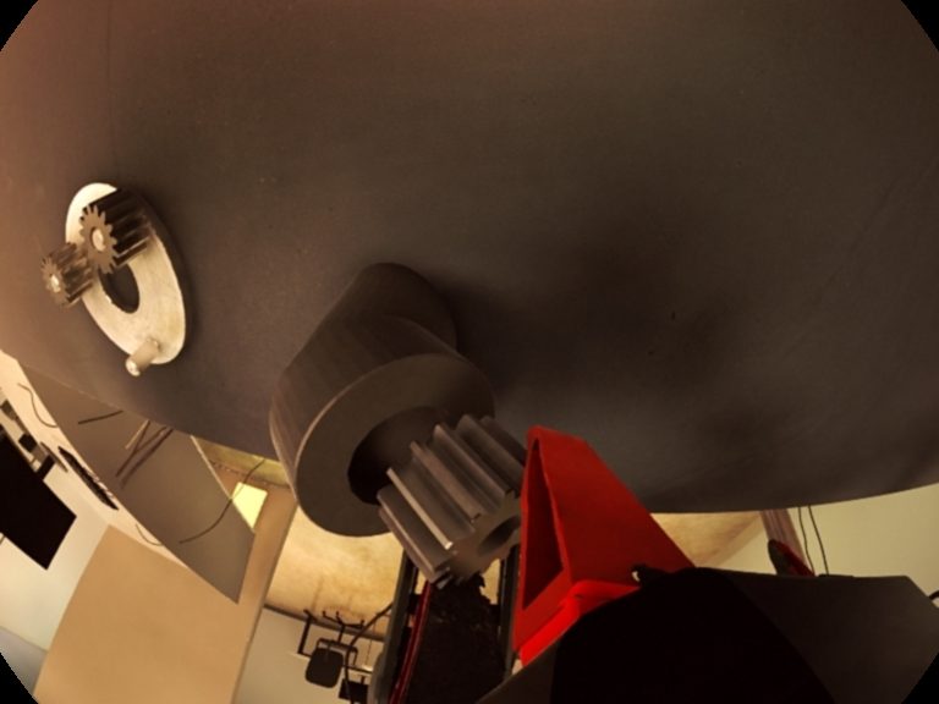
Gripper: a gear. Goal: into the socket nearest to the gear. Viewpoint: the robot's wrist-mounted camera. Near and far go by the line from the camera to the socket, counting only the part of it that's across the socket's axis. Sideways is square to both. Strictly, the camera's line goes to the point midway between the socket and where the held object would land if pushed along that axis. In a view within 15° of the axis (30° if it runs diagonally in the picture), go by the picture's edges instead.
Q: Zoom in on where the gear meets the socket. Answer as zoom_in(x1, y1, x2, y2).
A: zoom_in(210, 220, 590, 600)
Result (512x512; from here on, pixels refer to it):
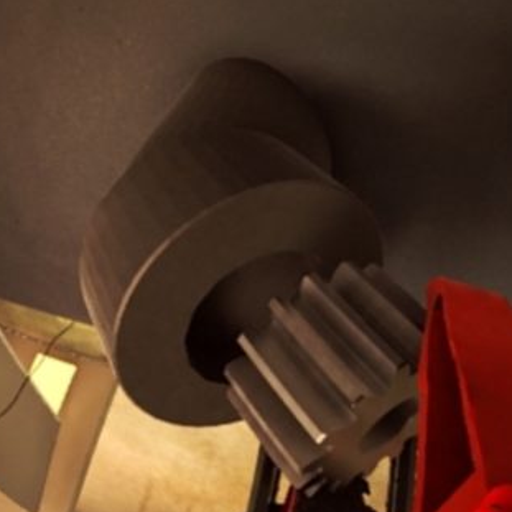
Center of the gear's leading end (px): [312, 341]
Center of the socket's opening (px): [264, 322]
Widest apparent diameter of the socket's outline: 169 px
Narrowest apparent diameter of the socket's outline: 108 px
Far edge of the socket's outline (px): [296, 357]
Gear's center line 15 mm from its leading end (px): [356, 390]
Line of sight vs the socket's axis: 51°
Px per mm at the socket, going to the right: 3.9
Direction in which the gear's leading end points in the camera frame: [-0.61, -0.48, 0.63]
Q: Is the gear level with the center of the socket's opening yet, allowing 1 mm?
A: No
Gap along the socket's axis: 21.2 mm
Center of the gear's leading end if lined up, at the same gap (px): [310, 378]
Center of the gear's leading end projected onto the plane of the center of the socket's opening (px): [262, 285]
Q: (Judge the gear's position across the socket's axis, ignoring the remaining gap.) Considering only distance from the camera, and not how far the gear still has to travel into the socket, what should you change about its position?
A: Move it farther from the camera
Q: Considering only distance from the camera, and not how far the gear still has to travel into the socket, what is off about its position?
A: It is too close to the camera
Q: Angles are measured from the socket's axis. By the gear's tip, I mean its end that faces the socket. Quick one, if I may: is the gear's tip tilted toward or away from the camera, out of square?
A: Toward
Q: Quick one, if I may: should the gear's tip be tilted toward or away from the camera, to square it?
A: Away
